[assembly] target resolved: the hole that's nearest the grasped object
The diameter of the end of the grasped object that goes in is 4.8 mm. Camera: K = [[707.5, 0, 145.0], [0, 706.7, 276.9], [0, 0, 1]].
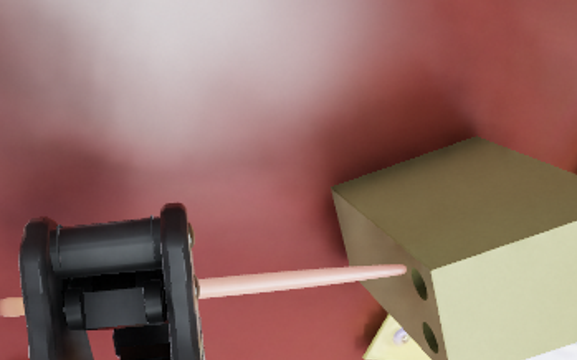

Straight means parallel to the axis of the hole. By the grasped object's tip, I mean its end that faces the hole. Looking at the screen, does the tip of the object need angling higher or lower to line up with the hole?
Higher

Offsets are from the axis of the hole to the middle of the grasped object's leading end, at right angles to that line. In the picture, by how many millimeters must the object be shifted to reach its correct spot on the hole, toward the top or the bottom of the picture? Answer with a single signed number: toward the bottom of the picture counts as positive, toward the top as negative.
+5 mm
